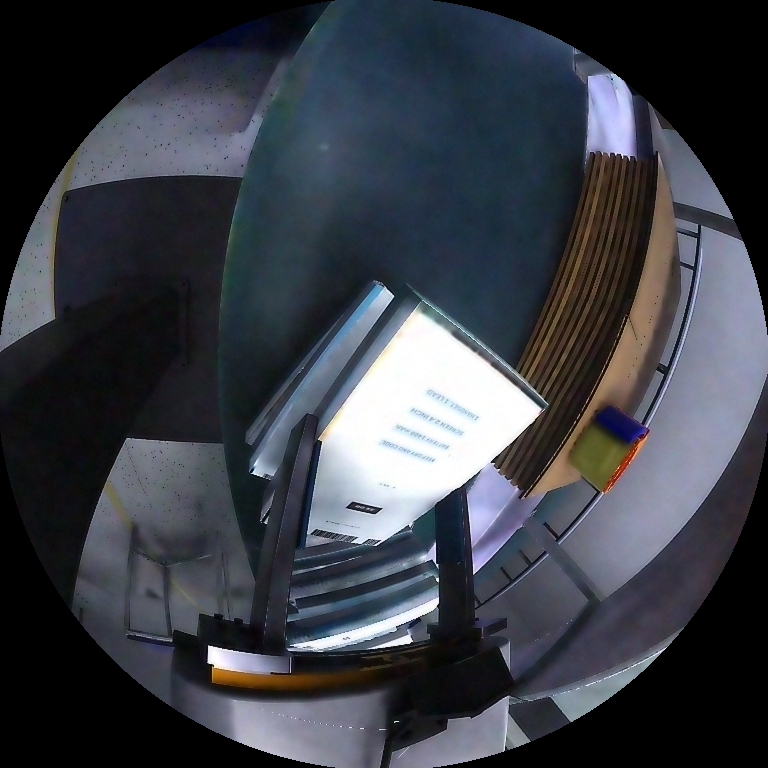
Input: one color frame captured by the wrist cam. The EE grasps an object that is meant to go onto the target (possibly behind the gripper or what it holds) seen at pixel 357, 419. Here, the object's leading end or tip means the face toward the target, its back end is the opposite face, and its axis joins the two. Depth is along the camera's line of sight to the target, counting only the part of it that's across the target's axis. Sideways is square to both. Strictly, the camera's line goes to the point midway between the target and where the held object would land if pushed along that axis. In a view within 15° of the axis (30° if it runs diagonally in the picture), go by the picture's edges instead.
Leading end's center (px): (382,445)
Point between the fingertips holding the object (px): (389,458)
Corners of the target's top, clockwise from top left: (384,286), (463,363), (342,501), (248,472)
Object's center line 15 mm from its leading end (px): (386,466)
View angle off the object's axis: 48°
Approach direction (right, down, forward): [-0.38, -0.46, 0.80]
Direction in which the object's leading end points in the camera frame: [-0.15, -0.56, 0.82]
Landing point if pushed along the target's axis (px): (360,408)
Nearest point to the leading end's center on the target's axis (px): (378,456)

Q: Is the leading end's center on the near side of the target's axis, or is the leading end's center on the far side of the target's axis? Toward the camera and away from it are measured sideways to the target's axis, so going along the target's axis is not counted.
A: Near side

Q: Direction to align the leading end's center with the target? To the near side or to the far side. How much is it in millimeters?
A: 6.5 mm to the far side

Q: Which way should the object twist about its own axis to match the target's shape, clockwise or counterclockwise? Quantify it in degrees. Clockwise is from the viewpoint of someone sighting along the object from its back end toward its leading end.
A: 8° clockwise

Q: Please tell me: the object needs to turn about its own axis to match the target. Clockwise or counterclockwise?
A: Clockwise
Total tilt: 14°
